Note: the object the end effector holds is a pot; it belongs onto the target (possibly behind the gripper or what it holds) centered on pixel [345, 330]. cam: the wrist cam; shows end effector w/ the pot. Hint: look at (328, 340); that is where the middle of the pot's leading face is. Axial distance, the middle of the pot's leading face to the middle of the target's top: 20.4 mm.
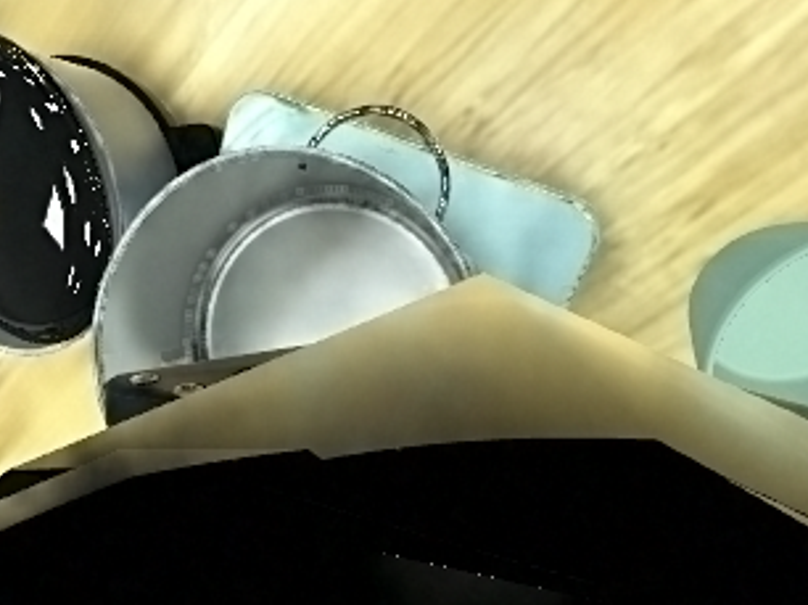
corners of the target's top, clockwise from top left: (233, 80), (613, 214), (446, 554), (161, 410)
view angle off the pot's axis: 17°
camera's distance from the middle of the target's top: 24.4 cm
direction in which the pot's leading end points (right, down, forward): [0.25, -0.13, 0.96]
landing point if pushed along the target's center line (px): (346, 326)
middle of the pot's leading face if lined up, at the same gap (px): (327, 344)
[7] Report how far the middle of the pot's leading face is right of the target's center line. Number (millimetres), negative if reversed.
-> 0
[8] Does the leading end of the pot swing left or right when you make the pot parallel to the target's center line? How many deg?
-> right, 5°
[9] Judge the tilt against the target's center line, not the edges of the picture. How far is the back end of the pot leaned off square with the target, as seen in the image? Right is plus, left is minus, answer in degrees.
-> 5°
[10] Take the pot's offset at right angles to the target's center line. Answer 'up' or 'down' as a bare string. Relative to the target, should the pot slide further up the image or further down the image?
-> down
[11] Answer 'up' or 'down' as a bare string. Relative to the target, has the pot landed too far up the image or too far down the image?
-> up
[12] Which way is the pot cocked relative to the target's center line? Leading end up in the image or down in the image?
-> down
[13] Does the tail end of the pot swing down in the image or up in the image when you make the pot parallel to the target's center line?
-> down
